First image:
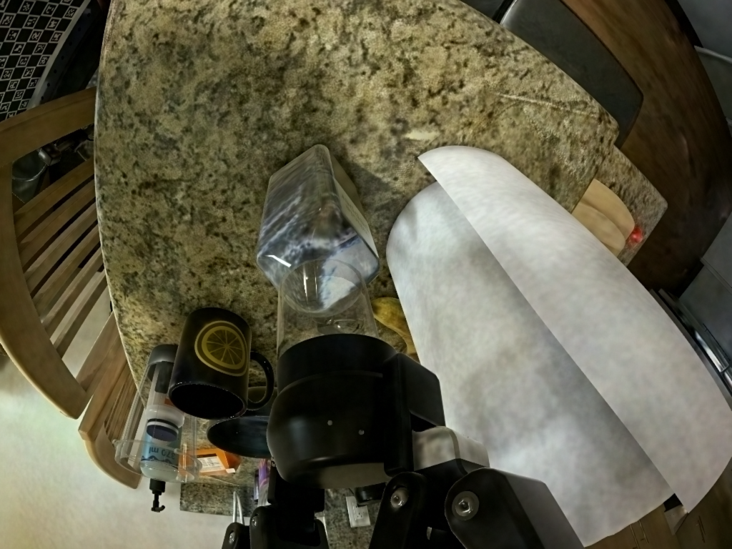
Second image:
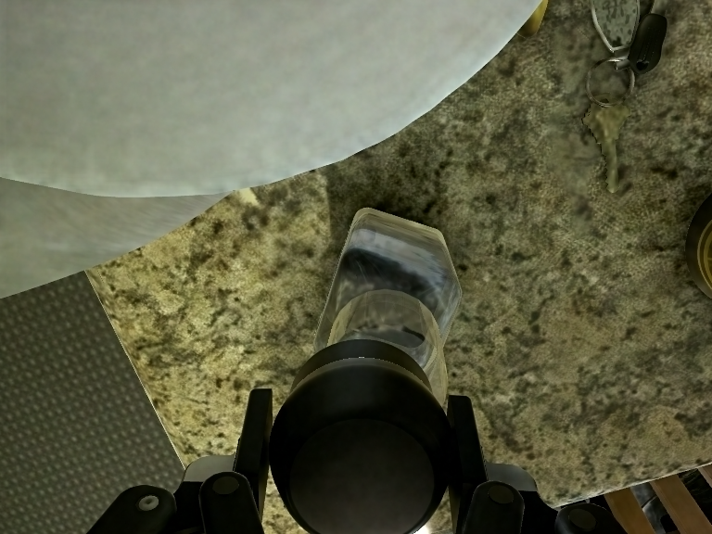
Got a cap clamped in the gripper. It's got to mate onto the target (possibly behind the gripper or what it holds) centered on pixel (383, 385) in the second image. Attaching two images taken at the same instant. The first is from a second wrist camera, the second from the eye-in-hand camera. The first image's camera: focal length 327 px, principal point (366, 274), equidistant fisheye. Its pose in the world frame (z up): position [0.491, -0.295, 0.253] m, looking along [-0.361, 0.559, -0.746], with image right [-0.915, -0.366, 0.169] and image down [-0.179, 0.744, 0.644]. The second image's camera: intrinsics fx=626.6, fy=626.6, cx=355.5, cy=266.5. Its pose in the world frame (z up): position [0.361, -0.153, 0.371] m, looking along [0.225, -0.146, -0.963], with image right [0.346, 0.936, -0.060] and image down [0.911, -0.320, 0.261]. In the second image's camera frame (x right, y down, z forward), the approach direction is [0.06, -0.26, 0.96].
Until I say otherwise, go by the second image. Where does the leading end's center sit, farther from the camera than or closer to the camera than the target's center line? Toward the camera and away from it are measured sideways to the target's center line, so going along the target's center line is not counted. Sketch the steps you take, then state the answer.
The second image: leading end at (361, 406), target at (383, 385)
The first image: leading end at (338, 370), target at (329, 358)
Let g be the gap along the axis, d the offset away from the second image's camera, and s the offset to the right in the second image
s ≈ -6.9 mm
In the second image it looks 7.0 mm out along the axis: 0.44 g + 0.9 d + 0.03 s = 7.0
In the first image it looks 4.9 mm out along the axis: 0.82 g - 0.4 d + 0.41 s = 4.9
Solving: g = 10.8 mm, d = 2.7 mm
Answer: Farther

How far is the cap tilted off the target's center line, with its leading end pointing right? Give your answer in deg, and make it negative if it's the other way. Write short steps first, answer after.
Leading end at (361, 406)
30 mm back along its center line: (361, 457)
If it were straight, that would be at (355, 456)
The difference has a component of 6.0 px right
At about 3.54 px/mm, that's 6.0 / 3.54 = 1.7 mm
Its rear end leans asin(1.7 / 30) = 3° that way, so its leading end points left
Answer: -3

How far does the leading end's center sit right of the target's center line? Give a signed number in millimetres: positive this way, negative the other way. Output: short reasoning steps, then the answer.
Leading end at (361, 406), target at (383, 385)
Gap along the axis ≈ 10.8 mm
Pushed straight on, it lands at (362, 391)
Its miss has a component of 20.1 px left
Scale that way ≈ 2.9 px/mm
Offset = 20.1 / 2.9 = 6.9 mm
Answer: -6.9
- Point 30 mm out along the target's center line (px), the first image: (338, 423)
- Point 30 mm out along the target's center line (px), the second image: (381, 430)
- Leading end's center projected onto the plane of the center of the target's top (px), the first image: (335, 348)

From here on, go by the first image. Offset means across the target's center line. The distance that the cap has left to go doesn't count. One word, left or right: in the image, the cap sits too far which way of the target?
right

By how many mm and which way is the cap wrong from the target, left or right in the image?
3.0 mm right
